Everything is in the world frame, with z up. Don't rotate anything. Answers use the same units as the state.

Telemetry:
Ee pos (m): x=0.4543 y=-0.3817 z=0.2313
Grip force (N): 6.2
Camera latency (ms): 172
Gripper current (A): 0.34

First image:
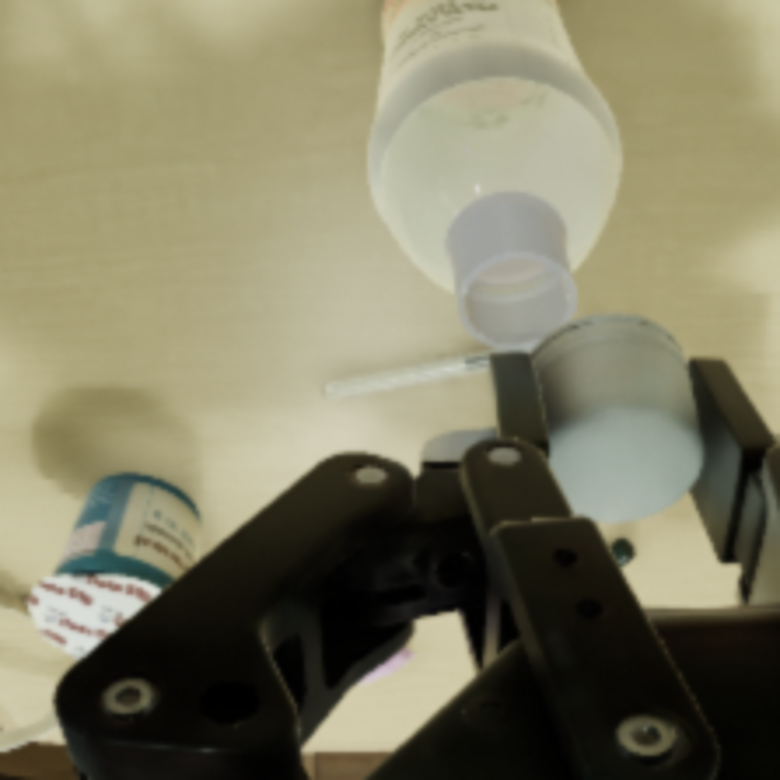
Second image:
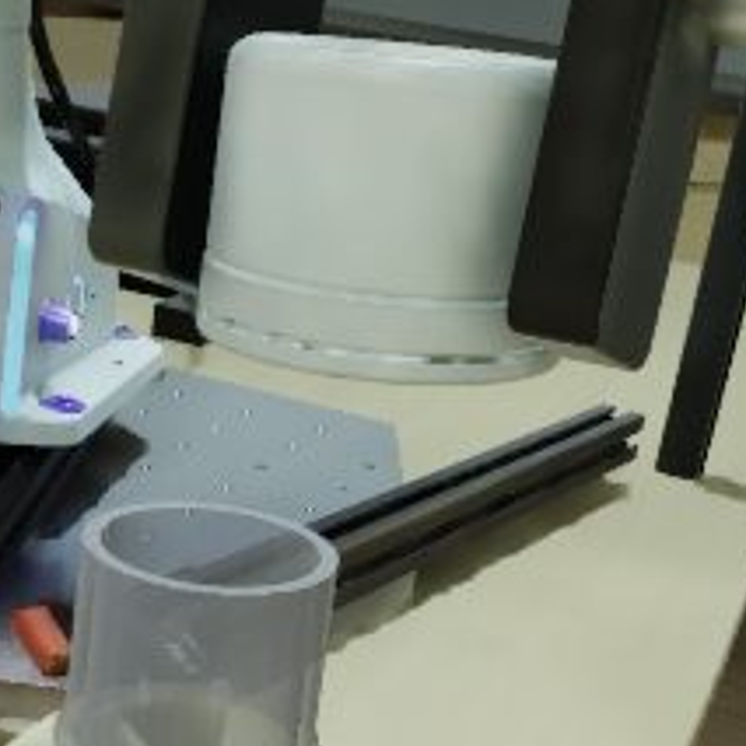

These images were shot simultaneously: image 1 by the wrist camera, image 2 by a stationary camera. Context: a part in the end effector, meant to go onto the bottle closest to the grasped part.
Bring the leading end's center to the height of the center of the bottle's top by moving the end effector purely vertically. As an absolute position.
x=0.4543 y=-0.3817 z=0.2084

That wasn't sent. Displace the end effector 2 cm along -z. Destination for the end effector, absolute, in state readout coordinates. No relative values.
x=0.4543 y=-0.3817 z=0.2113
